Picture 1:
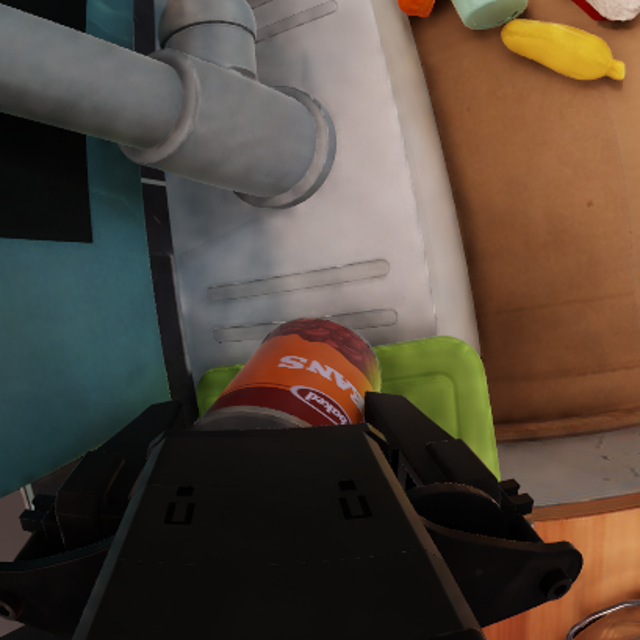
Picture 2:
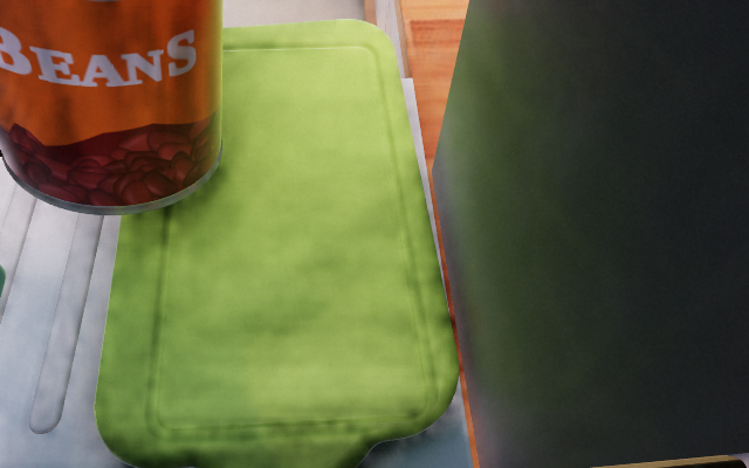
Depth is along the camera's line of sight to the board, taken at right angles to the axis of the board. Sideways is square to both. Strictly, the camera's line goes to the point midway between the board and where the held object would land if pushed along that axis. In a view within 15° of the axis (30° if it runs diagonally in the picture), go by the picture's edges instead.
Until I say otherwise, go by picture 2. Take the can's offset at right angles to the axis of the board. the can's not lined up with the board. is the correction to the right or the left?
to the right
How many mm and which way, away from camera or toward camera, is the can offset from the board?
23.3 mm away from the camera.
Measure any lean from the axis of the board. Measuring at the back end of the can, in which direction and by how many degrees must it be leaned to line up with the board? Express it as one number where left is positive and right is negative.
+17°
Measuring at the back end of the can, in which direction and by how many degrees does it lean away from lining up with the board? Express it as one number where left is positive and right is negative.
-17°
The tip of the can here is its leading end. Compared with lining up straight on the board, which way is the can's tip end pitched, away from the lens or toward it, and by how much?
Toward the lens, 3°
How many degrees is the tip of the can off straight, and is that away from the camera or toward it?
3°, toward the camera
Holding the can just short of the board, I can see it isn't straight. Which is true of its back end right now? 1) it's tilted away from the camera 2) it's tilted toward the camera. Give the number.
1
